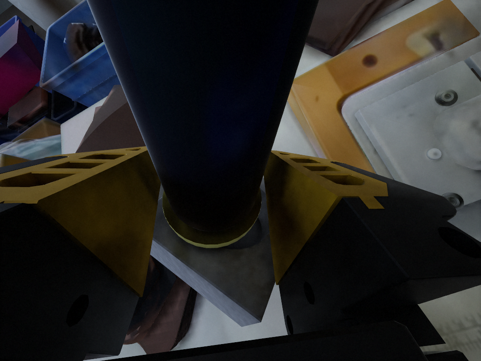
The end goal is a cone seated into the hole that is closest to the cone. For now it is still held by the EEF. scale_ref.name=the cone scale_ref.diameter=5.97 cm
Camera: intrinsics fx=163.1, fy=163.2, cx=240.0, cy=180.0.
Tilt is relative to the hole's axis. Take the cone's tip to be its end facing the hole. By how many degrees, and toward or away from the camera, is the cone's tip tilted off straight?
12 degrees, away from the camera.
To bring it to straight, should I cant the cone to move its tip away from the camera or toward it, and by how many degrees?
Tip toward the camera, 12°
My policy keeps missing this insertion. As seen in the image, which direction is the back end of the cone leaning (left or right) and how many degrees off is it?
Left, 2 degrees
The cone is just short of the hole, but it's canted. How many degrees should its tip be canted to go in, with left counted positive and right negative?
+2°
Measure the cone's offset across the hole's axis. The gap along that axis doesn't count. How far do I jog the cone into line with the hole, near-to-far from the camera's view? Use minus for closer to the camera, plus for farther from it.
+3.7 mm
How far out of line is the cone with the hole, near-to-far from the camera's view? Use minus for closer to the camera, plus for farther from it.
-3.7 mm
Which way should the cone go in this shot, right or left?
It should go right.
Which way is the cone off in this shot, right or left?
It's off to the left.
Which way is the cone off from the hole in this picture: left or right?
left
